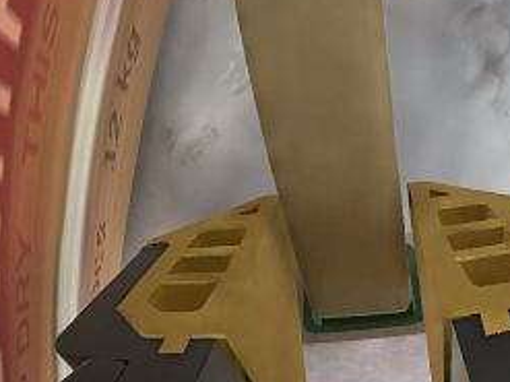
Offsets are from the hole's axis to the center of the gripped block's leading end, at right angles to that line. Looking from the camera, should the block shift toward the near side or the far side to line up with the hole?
Far side

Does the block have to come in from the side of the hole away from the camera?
No

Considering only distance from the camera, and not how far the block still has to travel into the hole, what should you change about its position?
Move it farther from the camera

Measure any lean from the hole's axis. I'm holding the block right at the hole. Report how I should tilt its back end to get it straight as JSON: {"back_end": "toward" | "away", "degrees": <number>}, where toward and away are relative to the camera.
{"back_end": "toward", "degrees": 1.5}

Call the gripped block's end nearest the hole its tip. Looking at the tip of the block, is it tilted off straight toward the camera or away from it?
Toward

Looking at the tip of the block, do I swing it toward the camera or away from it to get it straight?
Away
